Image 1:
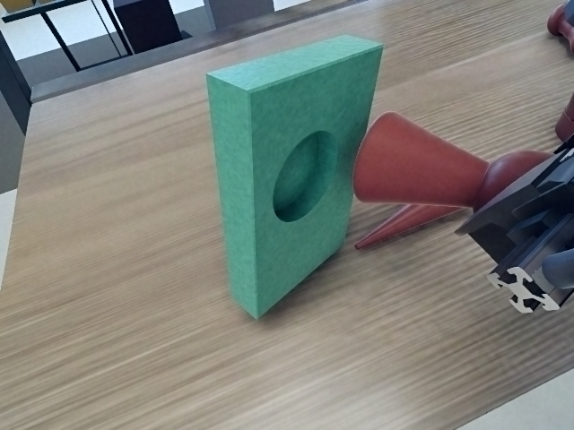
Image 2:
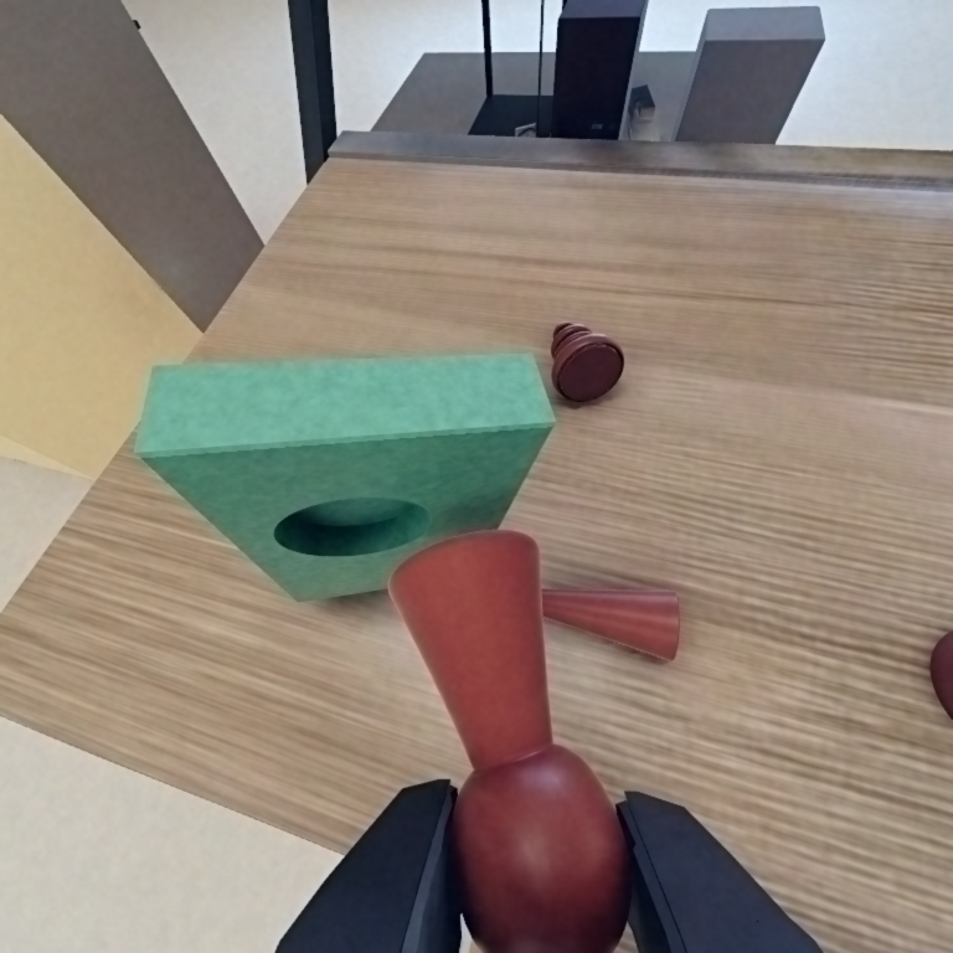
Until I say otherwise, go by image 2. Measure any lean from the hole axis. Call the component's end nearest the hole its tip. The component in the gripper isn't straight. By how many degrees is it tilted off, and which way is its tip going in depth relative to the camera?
6°, tip away from the camera

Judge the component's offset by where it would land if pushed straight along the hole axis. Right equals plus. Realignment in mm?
-26 mm

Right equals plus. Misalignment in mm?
26 mm

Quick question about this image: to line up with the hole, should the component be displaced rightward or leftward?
It should be displaced leftward.

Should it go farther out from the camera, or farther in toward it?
Farther out from the camera, 4 mm.

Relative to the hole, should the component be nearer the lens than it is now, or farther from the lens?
Farther

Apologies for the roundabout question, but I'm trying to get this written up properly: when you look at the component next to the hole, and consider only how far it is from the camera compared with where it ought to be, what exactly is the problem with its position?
It's too close to the camera

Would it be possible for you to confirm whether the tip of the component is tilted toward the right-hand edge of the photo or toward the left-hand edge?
It is tilted toward the left-hand edge.

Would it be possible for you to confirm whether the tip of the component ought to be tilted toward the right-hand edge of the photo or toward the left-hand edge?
It ought to be tilted toward the right-hand edge.
